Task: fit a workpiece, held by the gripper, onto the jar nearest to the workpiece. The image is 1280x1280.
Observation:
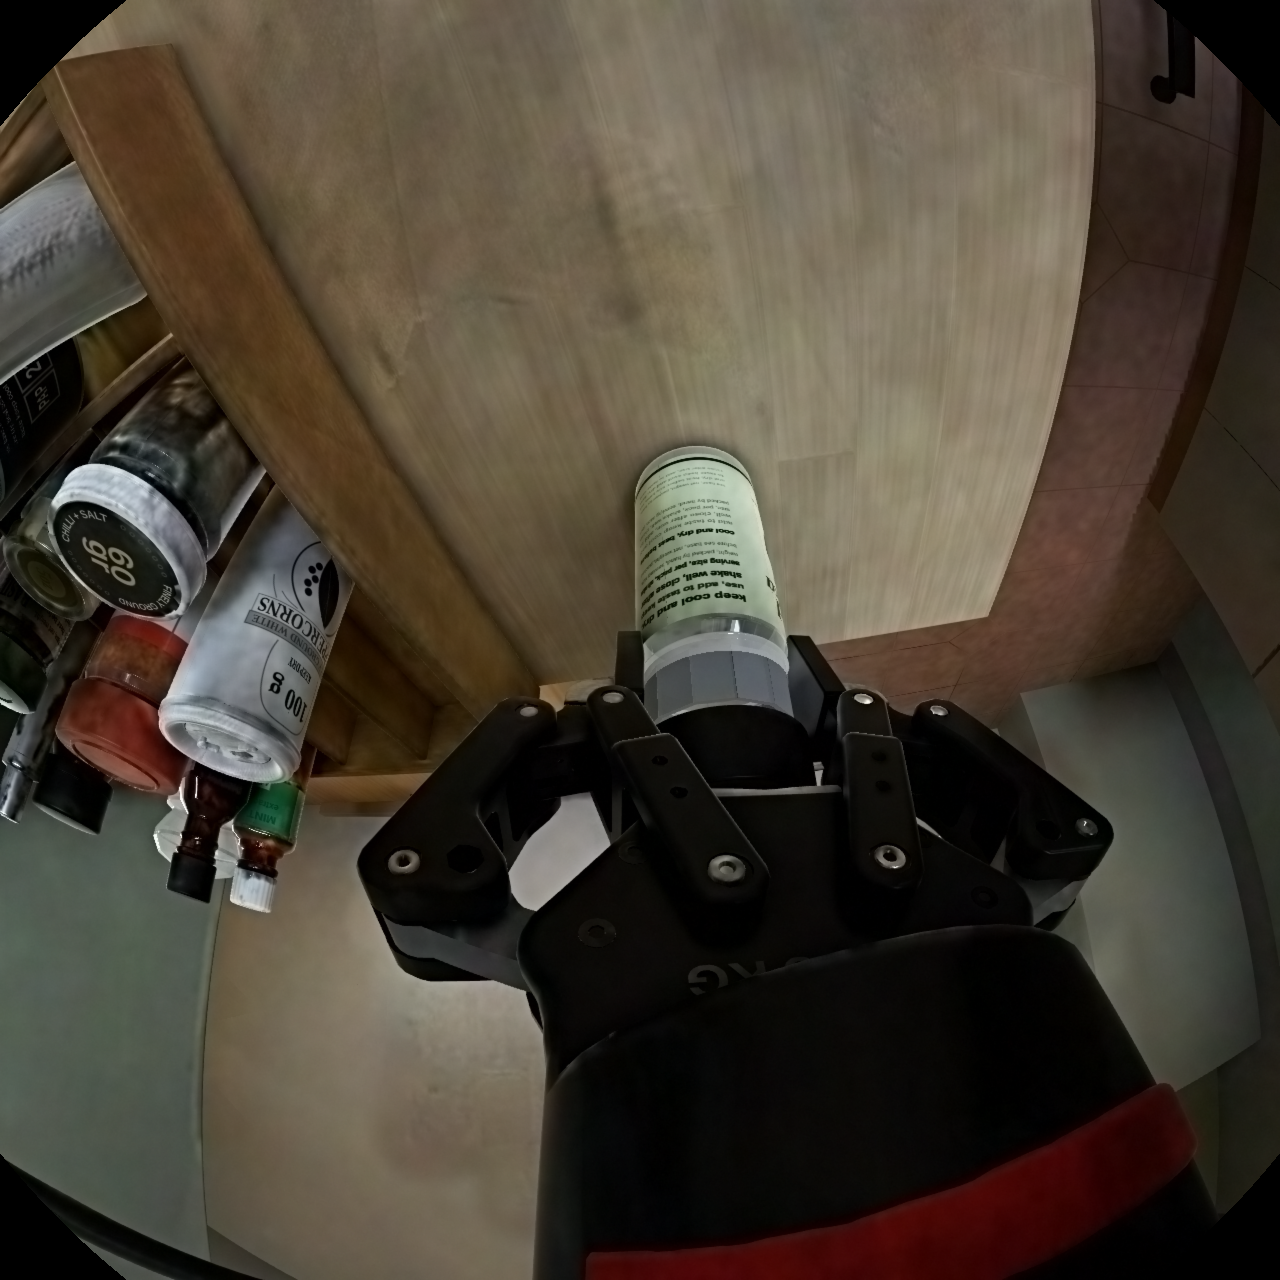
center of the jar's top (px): (720, 735)
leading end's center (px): (721, 753)
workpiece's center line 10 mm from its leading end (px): (724, 786)
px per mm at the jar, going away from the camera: 1.5
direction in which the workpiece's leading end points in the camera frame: [-0.01, -0.76, 0.65]
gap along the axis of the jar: 6.4 mm
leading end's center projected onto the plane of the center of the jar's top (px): (718, 732)
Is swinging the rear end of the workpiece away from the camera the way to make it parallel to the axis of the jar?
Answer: yes
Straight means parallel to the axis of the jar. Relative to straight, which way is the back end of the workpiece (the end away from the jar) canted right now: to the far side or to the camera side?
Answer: Camera side
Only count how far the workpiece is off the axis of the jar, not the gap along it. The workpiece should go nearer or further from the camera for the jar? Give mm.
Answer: Further, 2.0 mm.
